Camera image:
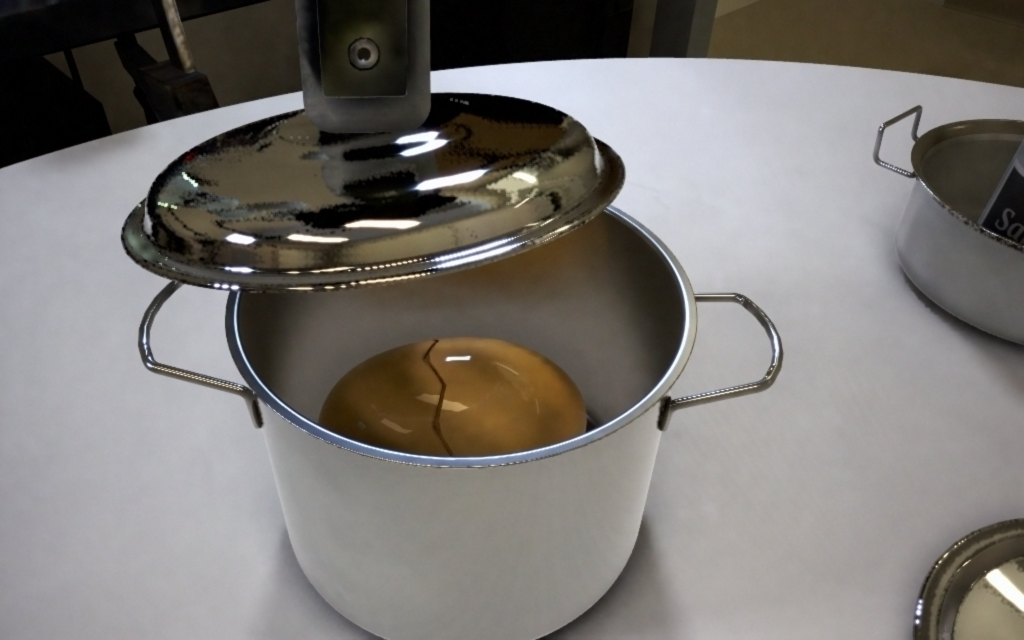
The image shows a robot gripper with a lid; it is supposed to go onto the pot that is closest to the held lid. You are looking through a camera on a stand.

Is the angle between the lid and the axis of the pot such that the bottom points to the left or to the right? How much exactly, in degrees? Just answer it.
5° right

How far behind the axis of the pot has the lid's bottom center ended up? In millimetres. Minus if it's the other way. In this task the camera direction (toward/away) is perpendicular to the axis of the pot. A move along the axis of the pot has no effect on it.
9

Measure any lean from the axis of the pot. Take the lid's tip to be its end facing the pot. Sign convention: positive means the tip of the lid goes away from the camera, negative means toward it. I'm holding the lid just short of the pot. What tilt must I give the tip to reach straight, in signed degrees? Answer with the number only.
13

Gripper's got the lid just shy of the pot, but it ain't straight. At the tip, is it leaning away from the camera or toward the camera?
Toward

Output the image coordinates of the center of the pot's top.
[465, 286]

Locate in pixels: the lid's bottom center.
[380, 184]

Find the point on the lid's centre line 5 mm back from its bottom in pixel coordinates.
[376, 159]

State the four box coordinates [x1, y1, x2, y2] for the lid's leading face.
[121, 120, 625, 293]

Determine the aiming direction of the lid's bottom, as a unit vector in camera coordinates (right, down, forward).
[0.08, 0.88, 0.47]

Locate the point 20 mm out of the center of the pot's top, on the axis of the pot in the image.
[464, 203]

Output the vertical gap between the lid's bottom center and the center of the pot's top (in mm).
19

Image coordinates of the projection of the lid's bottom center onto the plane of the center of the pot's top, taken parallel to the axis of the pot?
[387, 263]

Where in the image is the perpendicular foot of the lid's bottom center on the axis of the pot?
[464, 207]

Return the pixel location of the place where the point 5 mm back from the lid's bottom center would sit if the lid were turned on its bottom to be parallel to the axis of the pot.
[378, 161]
